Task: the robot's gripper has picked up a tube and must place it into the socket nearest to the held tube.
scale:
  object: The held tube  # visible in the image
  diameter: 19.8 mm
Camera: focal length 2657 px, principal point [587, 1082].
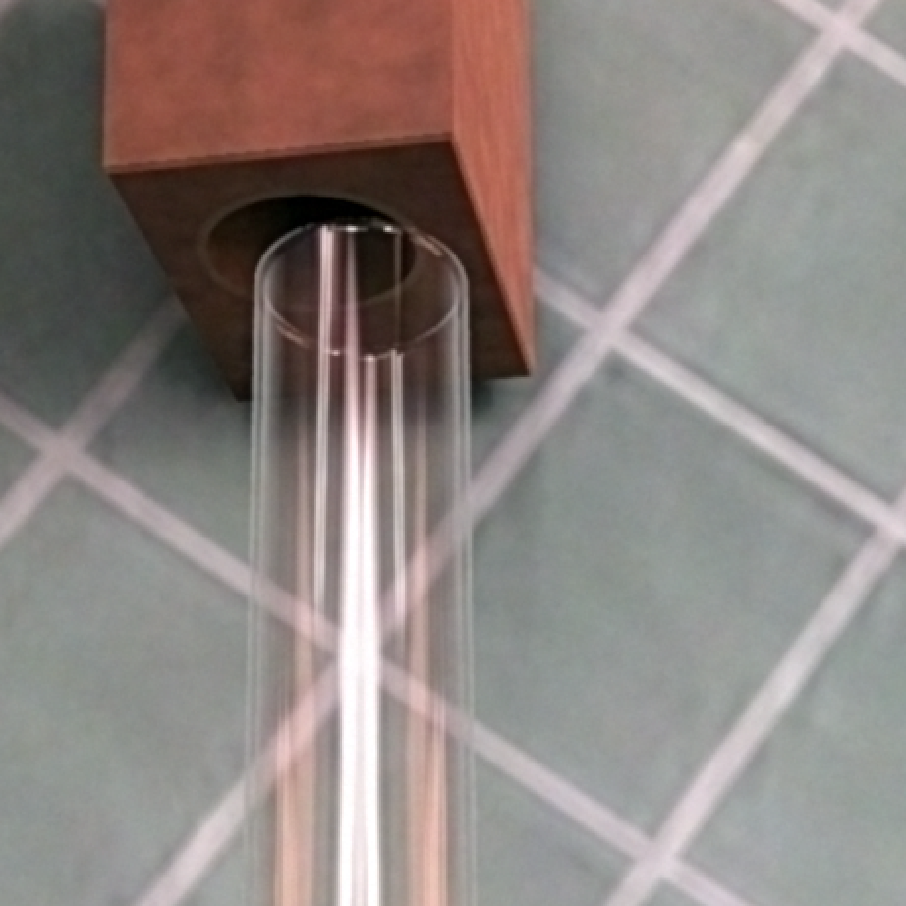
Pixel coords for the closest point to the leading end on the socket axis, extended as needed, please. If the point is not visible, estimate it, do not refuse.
[311, 349]
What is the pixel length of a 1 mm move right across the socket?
10.2
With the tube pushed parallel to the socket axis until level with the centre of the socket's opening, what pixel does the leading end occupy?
[361, 184]
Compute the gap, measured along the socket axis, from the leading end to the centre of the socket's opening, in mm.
10.5 mm
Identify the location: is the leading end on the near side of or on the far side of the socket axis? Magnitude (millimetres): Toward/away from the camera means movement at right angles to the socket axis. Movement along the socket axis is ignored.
Near side, 12.4 mm
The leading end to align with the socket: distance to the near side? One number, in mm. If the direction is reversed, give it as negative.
-12.4
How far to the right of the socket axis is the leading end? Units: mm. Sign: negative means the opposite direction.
4.8
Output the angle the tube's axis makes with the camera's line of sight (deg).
52°
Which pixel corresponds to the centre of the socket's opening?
[311, 252]
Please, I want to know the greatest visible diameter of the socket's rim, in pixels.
210 px
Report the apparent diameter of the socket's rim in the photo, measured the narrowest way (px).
110 px
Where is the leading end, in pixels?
[361, 285]
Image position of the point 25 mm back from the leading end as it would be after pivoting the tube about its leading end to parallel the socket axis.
[361, 532]
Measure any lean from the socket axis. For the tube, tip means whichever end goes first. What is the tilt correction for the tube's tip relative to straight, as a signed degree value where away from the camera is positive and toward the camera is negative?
-8°
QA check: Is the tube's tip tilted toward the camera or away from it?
The tip is tilted 8° away from the camera.
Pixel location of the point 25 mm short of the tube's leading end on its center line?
[360, 512]
